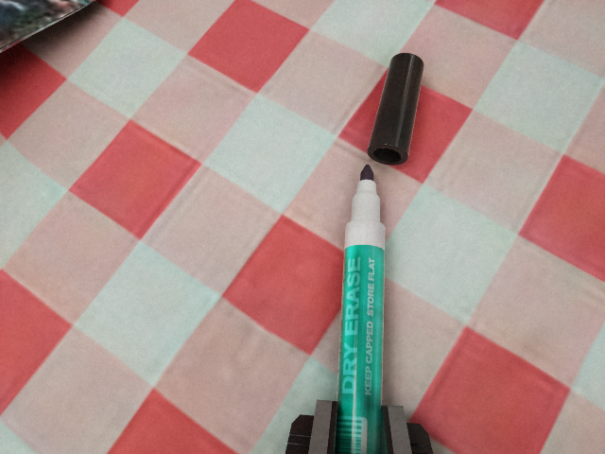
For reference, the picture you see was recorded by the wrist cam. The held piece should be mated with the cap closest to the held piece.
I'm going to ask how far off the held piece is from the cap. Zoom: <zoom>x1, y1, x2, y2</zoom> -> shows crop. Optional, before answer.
<zoom>300, 120, 420, 240</zoom>
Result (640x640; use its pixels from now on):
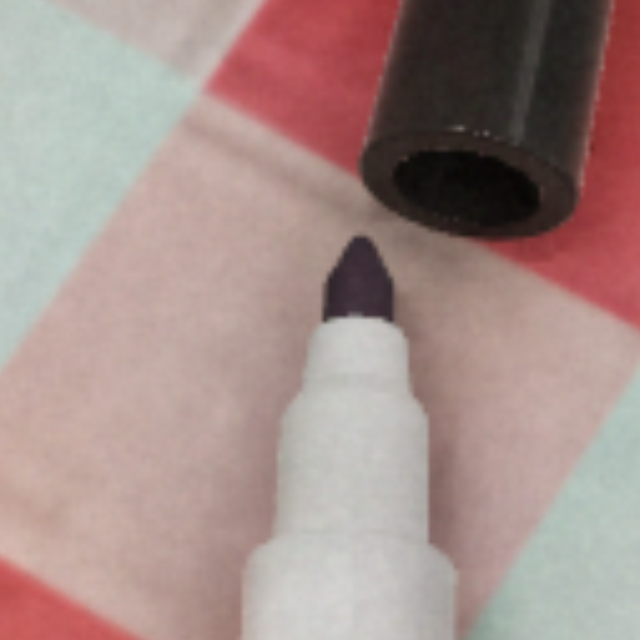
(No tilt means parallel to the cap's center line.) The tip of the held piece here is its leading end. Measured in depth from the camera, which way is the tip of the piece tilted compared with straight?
Away from the camera
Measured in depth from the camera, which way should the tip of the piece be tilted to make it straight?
Toward the camera
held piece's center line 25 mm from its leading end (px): (350, 550)
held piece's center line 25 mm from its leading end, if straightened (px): (289, 549)
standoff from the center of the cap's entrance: 5 mm
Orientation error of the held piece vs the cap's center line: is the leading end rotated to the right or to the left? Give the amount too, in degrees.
left, 10°
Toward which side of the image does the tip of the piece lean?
Left
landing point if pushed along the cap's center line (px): (376, 174)
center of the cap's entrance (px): (466, 188)
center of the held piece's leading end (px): (361, 238)
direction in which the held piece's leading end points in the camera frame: [0.08, -0.92, 0.38]
